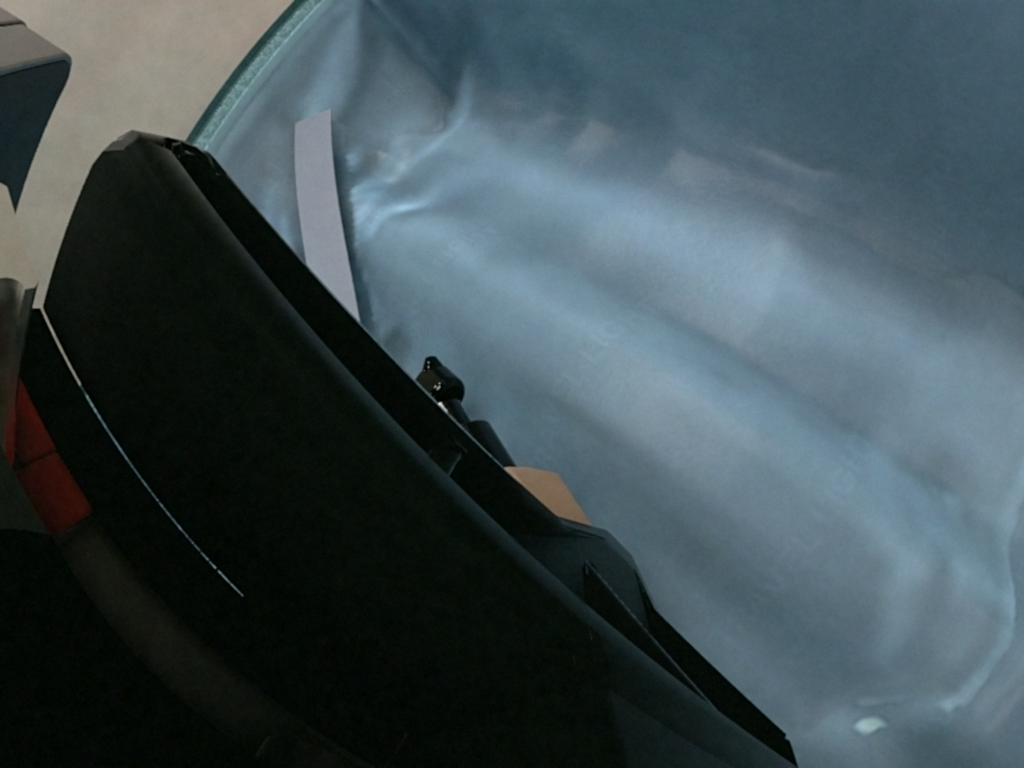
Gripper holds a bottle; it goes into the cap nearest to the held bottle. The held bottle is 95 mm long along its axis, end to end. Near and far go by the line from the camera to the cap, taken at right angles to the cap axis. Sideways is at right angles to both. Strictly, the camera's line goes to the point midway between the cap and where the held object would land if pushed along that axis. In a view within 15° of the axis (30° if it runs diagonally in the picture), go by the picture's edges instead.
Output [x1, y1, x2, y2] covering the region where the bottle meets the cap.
[350, 330, 490, 470]
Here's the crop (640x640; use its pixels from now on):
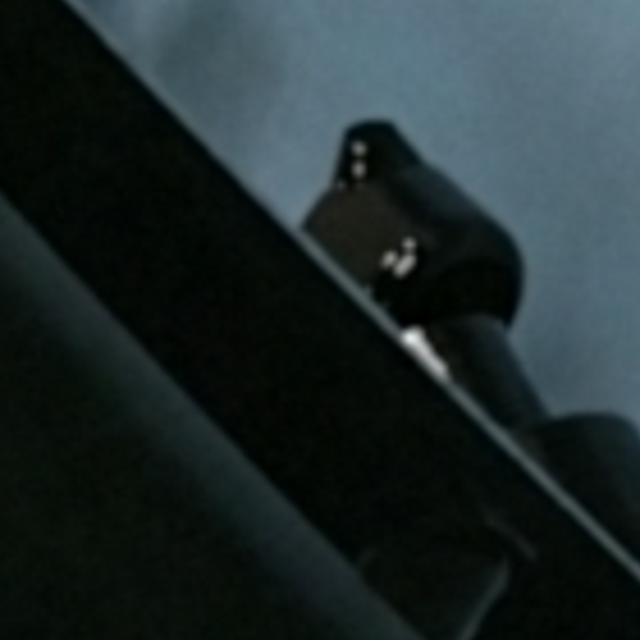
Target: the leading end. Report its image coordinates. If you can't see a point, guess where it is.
[425, 370]
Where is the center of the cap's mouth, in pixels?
[454, 323]
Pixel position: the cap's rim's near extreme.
[419, 286]
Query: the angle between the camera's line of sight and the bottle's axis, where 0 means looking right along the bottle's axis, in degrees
64
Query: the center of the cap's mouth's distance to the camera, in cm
14.6 cm
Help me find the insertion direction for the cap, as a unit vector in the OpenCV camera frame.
[-0.64, -0.52, 0.56]
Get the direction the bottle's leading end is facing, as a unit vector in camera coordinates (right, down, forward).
[-0.51, -0.75, 0.42]
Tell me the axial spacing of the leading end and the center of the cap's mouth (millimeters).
9.6
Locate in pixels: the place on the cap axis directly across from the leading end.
[533, 400]
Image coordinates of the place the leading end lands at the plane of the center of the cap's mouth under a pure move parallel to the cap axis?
[347, 289]
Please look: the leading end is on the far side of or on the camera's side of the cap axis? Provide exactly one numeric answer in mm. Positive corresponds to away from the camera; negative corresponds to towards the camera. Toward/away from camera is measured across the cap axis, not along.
-10.6
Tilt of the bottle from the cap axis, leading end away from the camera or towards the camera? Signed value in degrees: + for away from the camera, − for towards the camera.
-11
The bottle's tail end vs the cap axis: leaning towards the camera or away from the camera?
away
